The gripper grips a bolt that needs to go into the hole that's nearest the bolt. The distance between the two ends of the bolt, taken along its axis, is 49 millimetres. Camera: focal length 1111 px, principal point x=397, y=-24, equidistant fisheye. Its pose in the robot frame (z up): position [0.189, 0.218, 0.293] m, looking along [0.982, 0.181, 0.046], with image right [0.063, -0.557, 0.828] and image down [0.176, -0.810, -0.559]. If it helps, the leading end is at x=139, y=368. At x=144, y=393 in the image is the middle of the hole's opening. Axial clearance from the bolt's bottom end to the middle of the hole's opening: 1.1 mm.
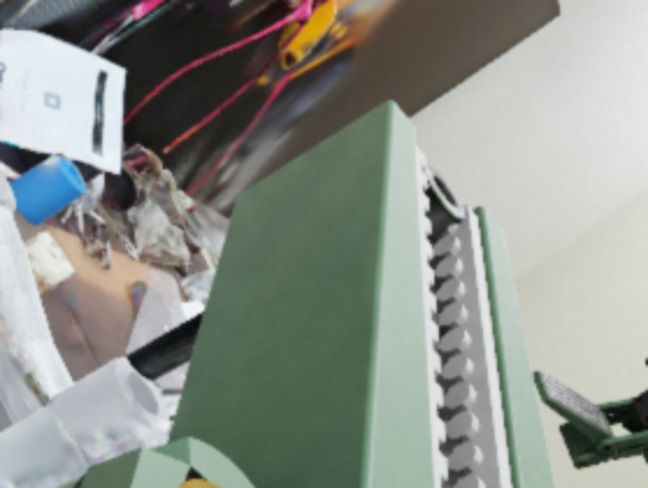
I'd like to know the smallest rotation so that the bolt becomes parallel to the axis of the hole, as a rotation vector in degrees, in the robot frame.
[-3, 15, 0]
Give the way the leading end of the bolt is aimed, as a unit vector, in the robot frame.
[0.25, 0.05, -0.97]
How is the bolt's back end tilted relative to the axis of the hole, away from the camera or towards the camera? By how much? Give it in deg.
Towards, 15°
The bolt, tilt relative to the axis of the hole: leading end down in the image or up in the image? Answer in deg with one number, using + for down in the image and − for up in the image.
-3
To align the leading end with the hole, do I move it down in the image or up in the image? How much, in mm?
Down, 3.1 mm
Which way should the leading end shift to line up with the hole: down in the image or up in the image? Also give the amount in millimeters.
Down, 3.1 mm
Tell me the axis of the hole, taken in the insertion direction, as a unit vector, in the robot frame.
[0.00, 0.00, -1.00]
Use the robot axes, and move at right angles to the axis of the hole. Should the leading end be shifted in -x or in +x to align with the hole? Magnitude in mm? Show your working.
Move down in the image ≈ 3.1 mm, along [0.00, -1.00, 0.00]
Move away from the camera ≈ -0.6 mm, along [1.00, 0.00, 0.00]
x: 3.1 × 0.0 + -0.6 × 1.0 = -0.6 mm
=> -x, 0.6 mm
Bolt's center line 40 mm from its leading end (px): x=382, y=229
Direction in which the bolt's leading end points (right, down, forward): [-0.81, 0.54, 0.21]
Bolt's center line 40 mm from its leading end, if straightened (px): x=389, y=207
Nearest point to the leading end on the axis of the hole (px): x=150, y=388
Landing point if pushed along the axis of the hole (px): x=132, y=372
